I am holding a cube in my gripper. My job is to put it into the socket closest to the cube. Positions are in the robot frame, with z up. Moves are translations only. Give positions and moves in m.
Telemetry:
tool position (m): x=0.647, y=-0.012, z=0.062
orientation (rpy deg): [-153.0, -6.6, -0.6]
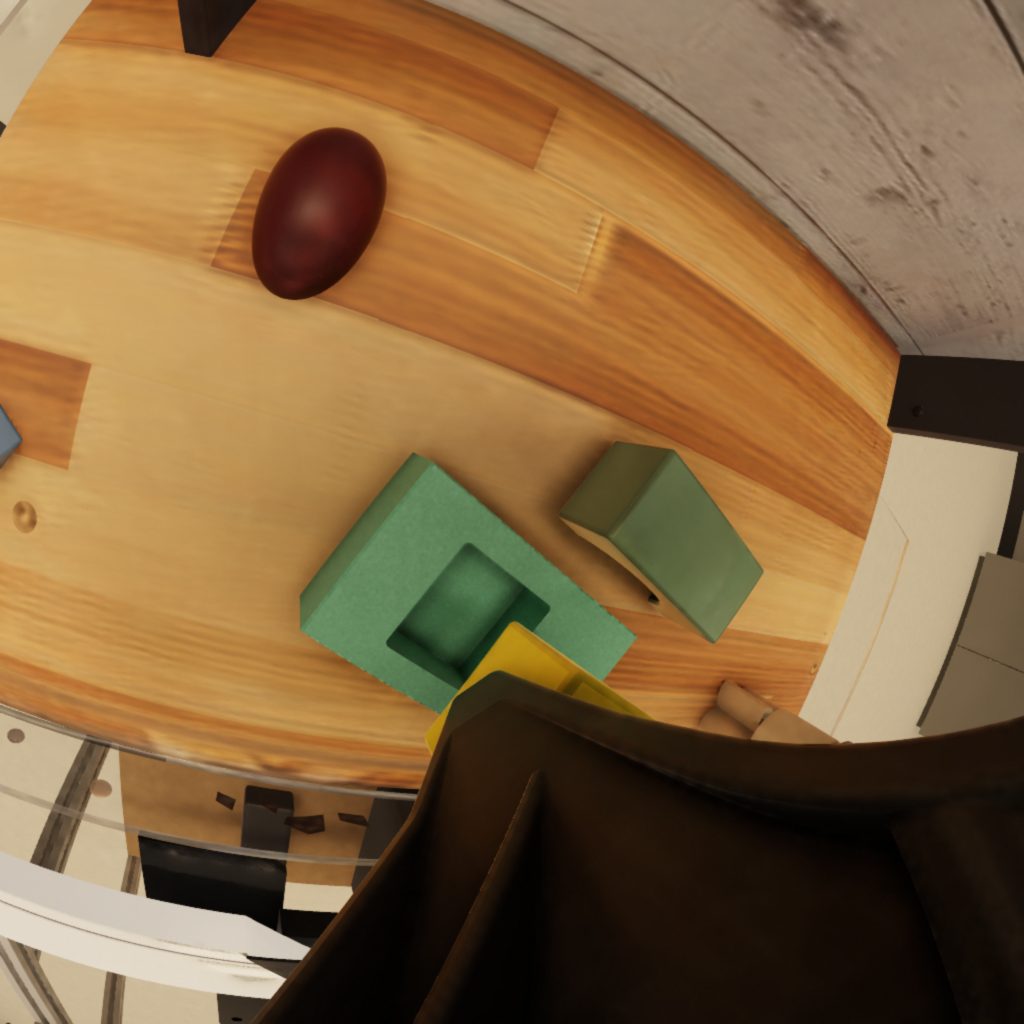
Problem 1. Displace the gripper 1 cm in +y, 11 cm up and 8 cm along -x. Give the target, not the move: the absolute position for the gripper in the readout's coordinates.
x=0.567, y=-0.002, z=0.172
